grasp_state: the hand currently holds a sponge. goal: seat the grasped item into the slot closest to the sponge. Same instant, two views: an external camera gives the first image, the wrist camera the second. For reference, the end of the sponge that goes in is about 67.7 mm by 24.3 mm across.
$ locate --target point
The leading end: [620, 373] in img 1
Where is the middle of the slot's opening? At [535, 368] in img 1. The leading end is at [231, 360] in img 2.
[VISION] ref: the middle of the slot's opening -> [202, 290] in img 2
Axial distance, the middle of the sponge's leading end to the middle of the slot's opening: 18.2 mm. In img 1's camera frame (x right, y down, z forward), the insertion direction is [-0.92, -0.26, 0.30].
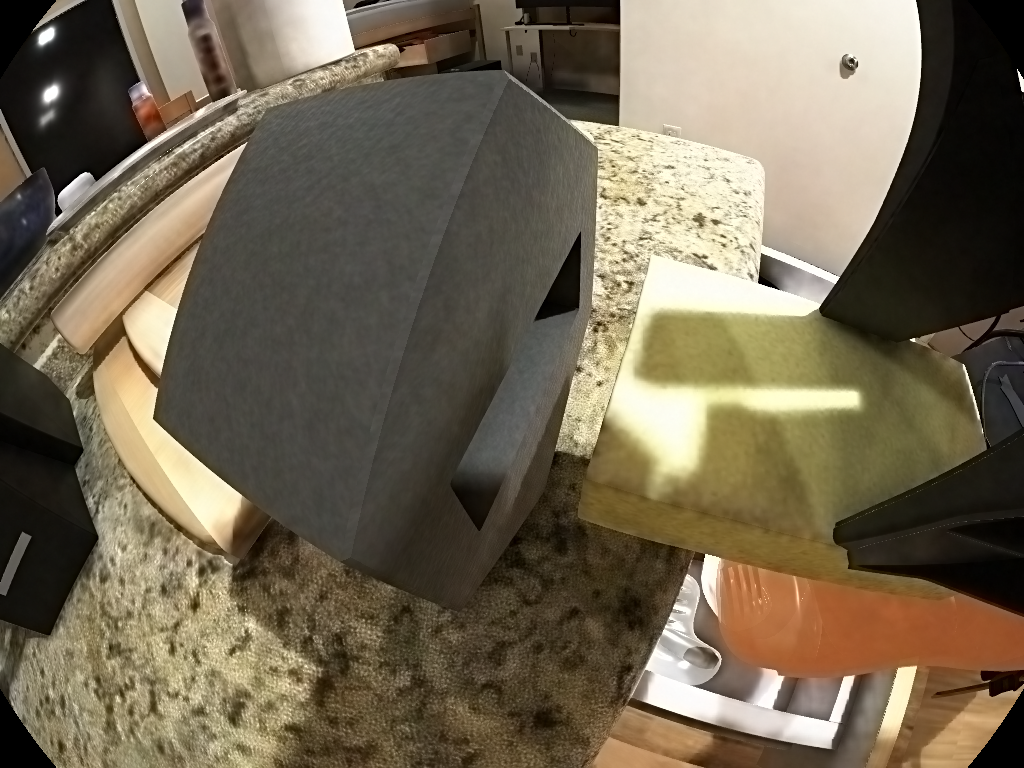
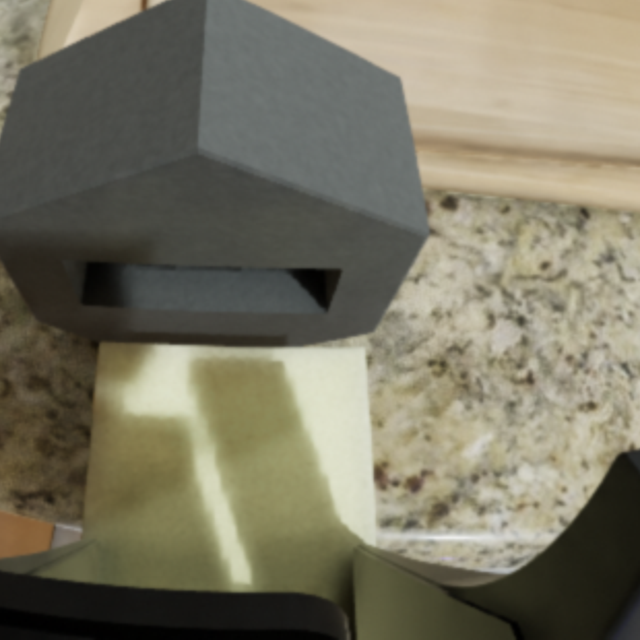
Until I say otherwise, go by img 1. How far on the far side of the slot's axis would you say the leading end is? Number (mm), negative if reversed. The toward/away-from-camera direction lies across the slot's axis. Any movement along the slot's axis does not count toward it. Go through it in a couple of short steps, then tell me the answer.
Img 1: leading end at [620, 373], slot at [535, 368]
Img 2: leading end at [231, 360], slot at [202, 290]
Let g be the gap along the axis, d the offset away from img 1's camera, and s the offset downward in img 1
s ≈ -3.9 mm
In img 1 it looks 19.9 mm out along the axis: 0.97 g + 0.25 d + 0.01 s = 19.9
In img 2 it looks 8.7 mm across the axis (right is positive): 0.63 d - 0.78 s = 8.7
Solving: g = 18.2 mm, d = 9.0 mm
Final answer: 9.0
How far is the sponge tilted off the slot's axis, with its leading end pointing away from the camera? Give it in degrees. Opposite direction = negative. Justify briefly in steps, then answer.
If it were straight, the sponge would be seen about 87° from end-on
It's seen about 87° from end-on
Its tail end leans 87 - 87 = 0°
Final answer: 0
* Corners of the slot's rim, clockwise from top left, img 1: [581, 229], [579, 309], [479, 532], [449, 484]
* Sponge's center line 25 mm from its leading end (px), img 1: [719, 400]
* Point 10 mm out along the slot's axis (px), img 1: [577, 379]
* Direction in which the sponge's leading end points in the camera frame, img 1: [-0.92, -0.26, 0.29]
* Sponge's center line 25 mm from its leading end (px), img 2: [229, 451]
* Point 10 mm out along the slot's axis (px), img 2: [200, 324]
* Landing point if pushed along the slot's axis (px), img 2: [233, 298]
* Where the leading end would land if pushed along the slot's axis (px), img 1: [548, 354]
